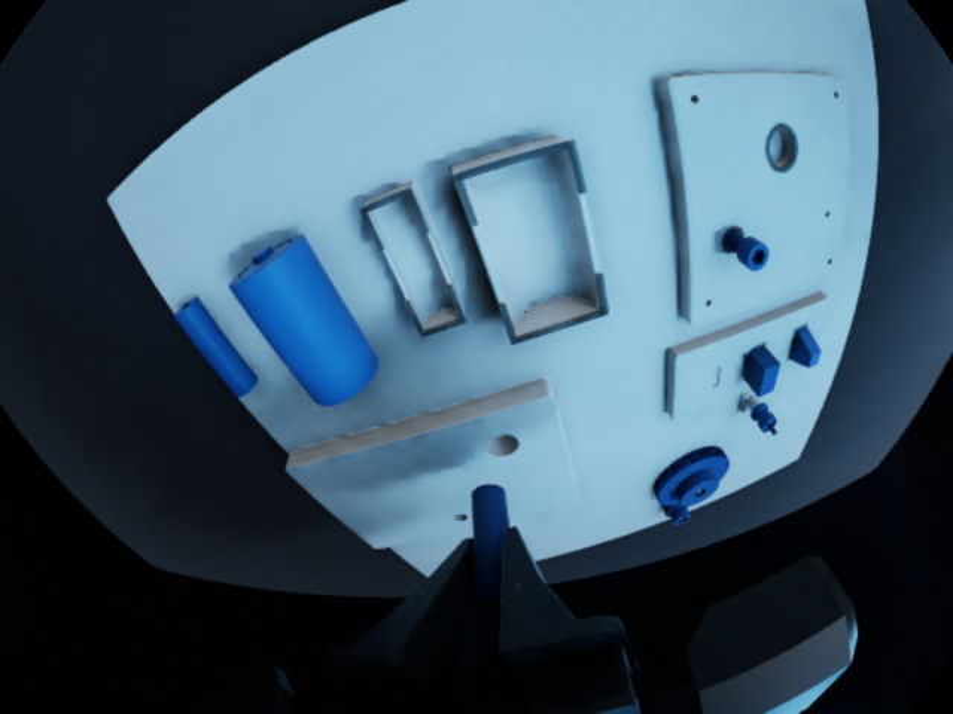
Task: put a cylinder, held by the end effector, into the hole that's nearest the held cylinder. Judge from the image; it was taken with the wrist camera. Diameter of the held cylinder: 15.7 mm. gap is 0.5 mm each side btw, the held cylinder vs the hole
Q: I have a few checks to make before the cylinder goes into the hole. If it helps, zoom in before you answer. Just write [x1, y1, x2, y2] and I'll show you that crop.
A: [350, 360, 620, 630]
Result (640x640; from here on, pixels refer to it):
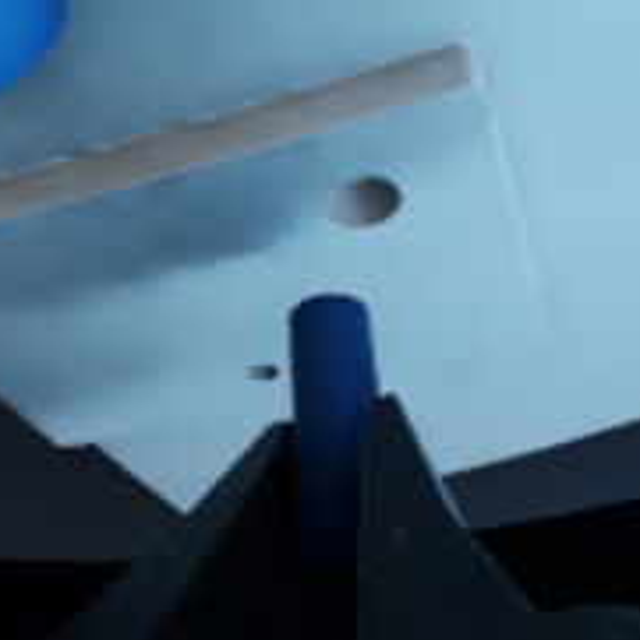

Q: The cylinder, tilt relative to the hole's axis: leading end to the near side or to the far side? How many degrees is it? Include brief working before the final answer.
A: Leading end at [328, 316]
30 mm back along its center line: [340, 449]
If it were straight, that would be at [346, 455]
The difference has a component of 5.9 px to the near side
At about 2.28 px/mm, that's 5.9 / 2.28 = 2.6 mm
Its rear end leans asin(2.6 / 30) = 5° that way, so its leading end points to the far side
=> Far side, 5°

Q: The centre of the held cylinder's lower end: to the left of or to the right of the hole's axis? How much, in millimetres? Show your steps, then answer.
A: Leading end at [328, 316], hole at [361, 203]
Gap along the axis ≈ 26.3 mm
Pushed straight in, it lands at [315, 214]
Its miss has a component of 47.2 px left
Scale that way ≈ 4.75 px/mm
Offset = 47.2 / 4.75 = 9.9 mm
=> Left, 9.9 mm

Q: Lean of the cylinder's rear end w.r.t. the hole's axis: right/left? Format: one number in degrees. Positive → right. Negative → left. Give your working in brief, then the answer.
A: Leading end at [328, 316]
30 mm back along its center line: [340, 449]
If it were straight, that would be at [346, 455]
The difference has a component of 4.5 px left
At about 5.82 px/mm, that's 4.5 / 5.82 = 0.8 mm
Its rear end leans asin(0.8 / 30) = 2° that way, so its leading end points right
=> -2
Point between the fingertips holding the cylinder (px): [347, 418]
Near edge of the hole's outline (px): [358, 177]
